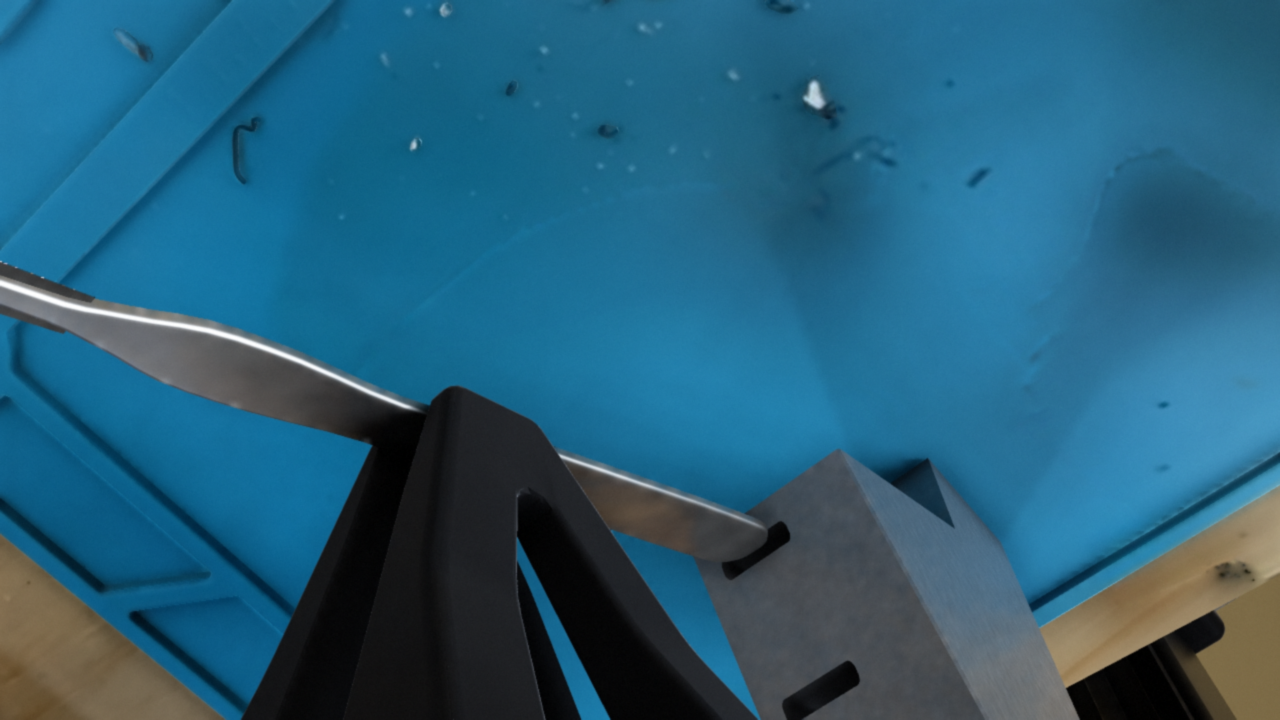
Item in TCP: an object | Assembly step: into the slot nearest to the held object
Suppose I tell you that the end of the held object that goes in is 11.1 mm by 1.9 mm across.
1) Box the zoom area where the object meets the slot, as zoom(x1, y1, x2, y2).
zoom(620, 410, 860, 650)
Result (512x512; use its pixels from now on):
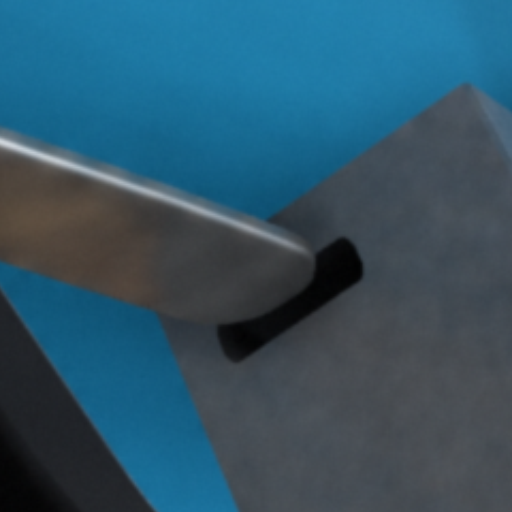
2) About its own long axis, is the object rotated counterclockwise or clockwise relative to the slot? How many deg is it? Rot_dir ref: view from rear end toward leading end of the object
clockwise, 3°
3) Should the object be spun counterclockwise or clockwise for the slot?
Counterclockwise
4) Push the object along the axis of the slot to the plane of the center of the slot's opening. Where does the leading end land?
(290, 295)
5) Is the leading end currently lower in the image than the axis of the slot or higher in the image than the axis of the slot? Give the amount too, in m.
higher, 0.0004 m
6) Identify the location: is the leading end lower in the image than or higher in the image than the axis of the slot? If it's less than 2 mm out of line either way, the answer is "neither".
neither
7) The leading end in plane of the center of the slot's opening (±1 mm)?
yes
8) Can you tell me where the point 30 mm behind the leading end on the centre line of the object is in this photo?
(40, 208)
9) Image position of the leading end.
(286, 293)
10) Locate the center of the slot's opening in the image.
(288, 300)
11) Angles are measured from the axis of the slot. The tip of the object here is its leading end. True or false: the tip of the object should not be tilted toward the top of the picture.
True
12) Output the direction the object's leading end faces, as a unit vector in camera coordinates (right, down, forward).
[0.62, 0.31, 0.72]
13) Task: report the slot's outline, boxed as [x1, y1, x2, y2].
[217, 237, 362, 362]
